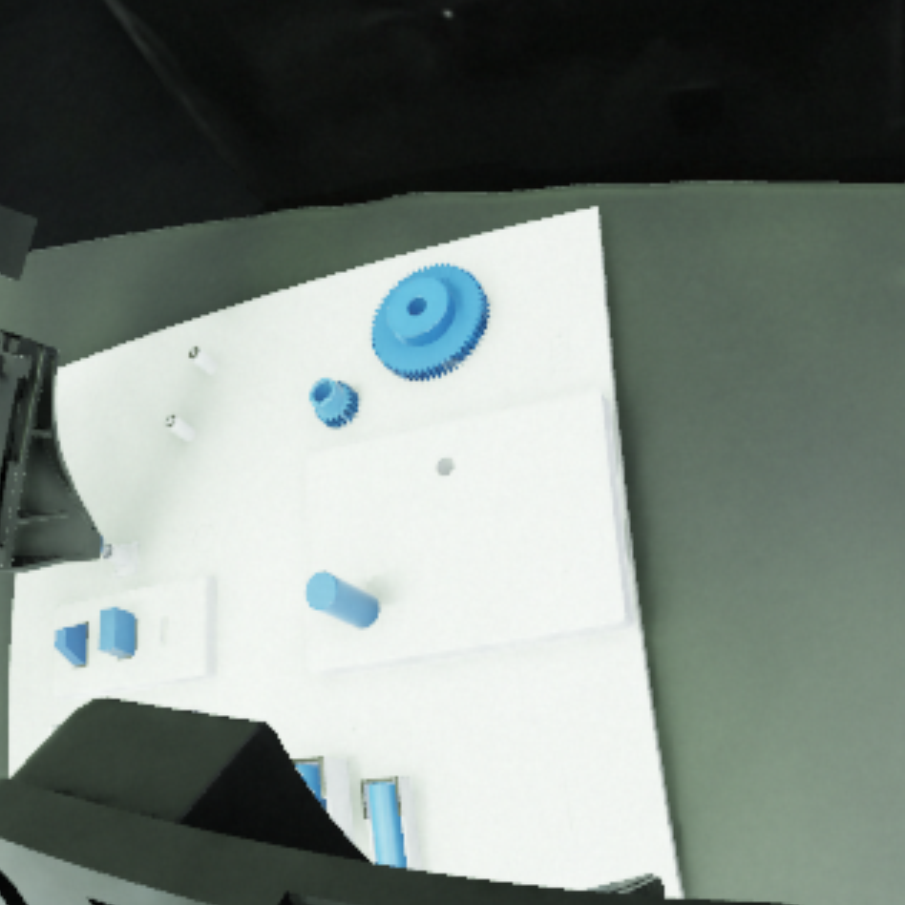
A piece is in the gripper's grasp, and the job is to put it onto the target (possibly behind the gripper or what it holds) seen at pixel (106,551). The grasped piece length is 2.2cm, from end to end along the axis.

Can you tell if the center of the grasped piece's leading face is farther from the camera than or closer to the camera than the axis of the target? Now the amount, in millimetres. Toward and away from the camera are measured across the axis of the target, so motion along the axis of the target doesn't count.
Can't tell exactly from this view: probably between 0 mm and 10 mm farther. I'd look again from closer, or from another side.

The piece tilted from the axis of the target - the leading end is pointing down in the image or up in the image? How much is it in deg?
Unclear from this view: somewhere between 29.0° up and 5.0° down. I'd look again from closer, or from another side.

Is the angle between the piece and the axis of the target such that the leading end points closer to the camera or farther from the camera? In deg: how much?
Hard to tell from this view: probably between 25.0° closer and 9.0° farther. I'd look again from closer, or from another side.
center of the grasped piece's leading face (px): [95, 546]
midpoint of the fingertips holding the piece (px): [91, 542]
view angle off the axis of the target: 48.4°
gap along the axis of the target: 6 mm
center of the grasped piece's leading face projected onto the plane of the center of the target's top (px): [103, 550]
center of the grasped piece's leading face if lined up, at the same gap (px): [98, 547]
